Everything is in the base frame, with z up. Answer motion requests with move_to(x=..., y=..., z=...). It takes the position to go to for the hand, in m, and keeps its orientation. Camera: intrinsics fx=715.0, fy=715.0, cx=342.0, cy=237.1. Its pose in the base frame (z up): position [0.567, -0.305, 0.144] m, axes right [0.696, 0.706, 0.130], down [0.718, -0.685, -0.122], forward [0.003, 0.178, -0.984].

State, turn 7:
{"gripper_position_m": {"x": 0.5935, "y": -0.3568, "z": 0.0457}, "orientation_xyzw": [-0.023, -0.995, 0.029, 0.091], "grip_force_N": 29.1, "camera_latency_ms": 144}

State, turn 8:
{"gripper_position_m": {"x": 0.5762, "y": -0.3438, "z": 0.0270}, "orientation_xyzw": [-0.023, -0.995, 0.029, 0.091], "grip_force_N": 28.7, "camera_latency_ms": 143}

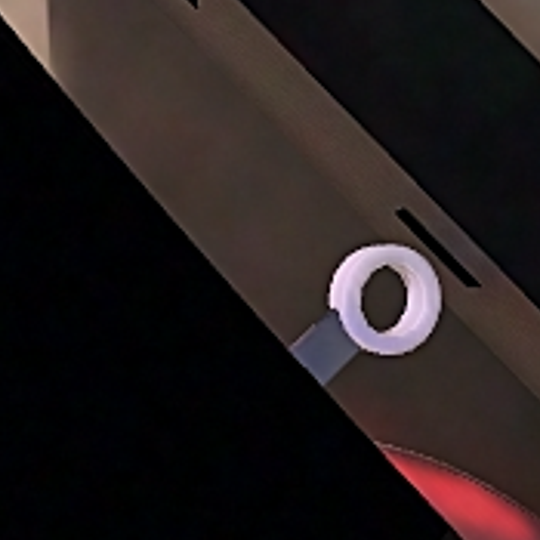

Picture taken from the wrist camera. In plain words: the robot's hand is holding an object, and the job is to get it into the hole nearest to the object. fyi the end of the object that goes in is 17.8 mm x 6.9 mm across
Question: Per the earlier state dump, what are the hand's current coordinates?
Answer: {"x": 0.5762, "y": -0.3438, "z": 0.0270}
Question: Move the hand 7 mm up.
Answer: move_to(x=0.5762, y=-0.3438, z=0.0340)
